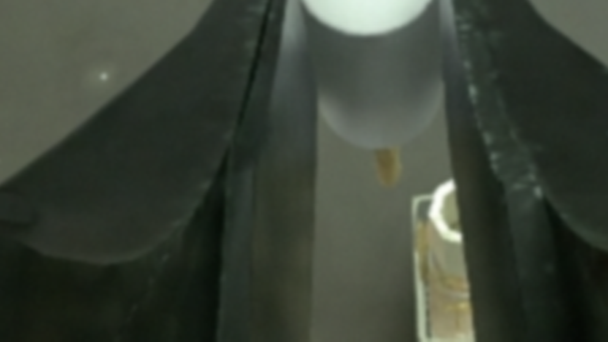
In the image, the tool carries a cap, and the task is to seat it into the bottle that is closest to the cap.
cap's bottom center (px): (389,178)
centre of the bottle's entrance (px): (464,210)
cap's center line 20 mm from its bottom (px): (382,116)
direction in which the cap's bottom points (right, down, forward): [0.05, 0.60, 0.80]
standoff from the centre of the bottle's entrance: 29 mm
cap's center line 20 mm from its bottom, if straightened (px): (380,118)
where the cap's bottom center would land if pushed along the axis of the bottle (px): (399,247)
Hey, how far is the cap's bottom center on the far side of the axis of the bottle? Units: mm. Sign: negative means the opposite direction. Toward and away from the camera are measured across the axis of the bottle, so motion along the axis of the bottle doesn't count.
-5
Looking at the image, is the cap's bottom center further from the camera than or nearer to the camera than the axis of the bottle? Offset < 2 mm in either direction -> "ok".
nearer
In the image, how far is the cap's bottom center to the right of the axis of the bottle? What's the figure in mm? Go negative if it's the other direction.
-11
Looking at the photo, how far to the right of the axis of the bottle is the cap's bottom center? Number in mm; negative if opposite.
-11
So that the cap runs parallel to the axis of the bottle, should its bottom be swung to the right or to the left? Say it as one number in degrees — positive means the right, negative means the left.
+1
